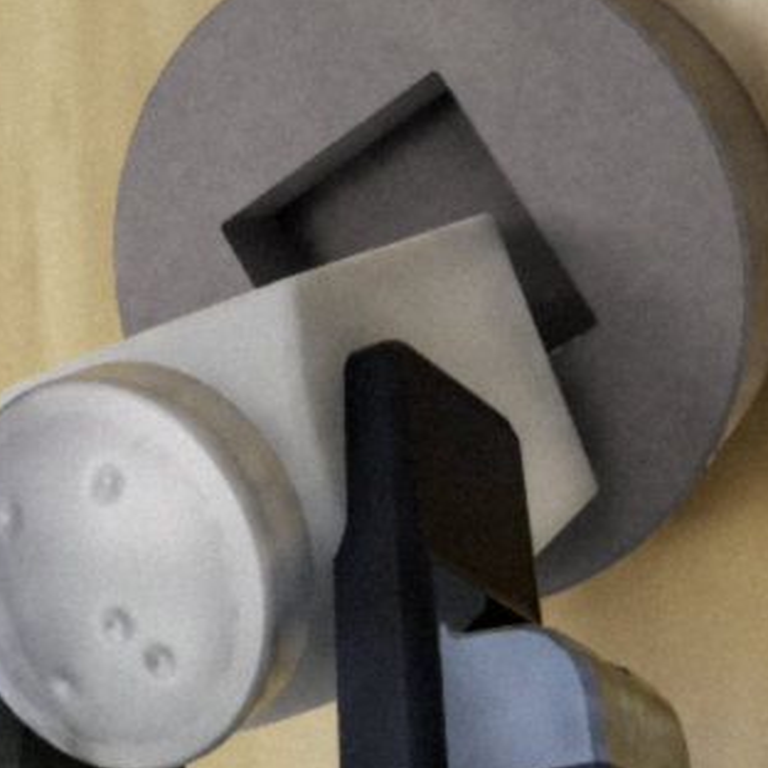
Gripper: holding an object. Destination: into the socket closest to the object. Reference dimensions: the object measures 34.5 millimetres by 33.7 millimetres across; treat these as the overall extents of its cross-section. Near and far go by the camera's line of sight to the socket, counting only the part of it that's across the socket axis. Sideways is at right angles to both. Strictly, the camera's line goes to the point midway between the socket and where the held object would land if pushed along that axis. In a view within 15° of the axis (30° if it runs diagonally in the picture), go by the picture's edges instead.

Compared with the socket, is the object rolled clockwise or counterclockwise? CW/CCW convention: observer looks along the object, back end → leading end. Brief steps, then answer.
Across its leading end, its midline runs from (368, 258) to (469, 528)
Matched to the socket, that would run from (345, 270) to (494, 517)
So it's rolled about 12° clockwise
Answer: clockwise
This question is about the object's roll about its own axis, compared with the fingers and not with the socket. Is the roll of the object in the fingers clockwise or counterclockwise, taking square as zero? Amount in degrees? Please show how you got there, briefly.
Across its leading end, its midline runs from (368, 258) to (469, 528)
Square in the fingers, that would run from (364, 259) to (473, 526)
So it's rolled about 2° clockwise
Answer: clockwise, 2°
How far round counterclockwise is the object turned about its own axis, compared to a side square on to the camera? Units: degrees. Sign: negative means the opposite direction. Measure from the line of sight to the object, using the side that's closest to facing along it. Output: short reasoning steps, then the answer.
Across its leading end, its midline runs from (368, 258) to (469, 528)
Square to the camera, that would run from (347, 268) to (491, 519)
So it's rolled about 10° clockwise
Answer: -10
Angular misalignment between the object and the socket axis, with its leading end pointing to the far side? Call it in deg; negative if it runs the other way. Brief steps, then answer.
Leading end at (418, 391)
50 mm back along its center line: (198, 519)
If it were straight, that would be at (209, 514)
The difference has a component of 11.6 px to the far side
At about 9.53 px/mm, that's 11.6 / 9.53 = 1.2 mm
Its back end leans asin(1.2 / 50) = 1° that way, so its leading end points to the near side
Answer: -1
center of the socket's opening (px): (398, 272)
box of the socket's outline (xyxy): [218, 68, 600, 469]
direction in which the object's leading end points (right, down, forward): [0.45, -0.05, 0.89]
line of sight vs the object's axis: 27°
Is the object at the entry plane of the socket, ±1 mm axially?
yes
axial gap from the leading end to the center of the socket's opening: 0.4 mm
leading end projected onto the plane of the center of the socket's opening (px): (419, 390)
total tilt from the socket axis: 1°
